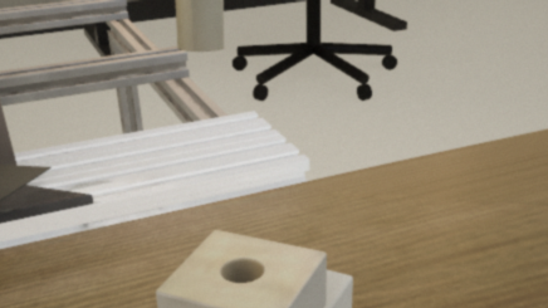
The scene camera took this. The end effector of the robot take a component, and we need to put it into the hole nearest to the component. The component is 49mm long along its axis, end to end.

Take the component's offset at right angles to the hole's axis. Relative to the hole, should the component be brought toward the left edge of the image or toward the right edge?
It should be brought toward the right edge.
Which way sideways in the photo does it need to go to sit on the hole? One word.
right
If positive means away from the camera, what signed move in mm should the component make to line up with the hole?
+1.0 mm
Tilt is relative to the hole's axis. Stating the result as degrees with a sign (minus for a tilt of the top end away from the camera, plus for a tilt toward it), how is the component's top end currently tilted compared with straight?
-7°
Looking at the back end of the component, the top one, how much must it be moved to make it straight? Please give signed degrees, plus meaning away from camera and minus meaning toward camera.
-7°
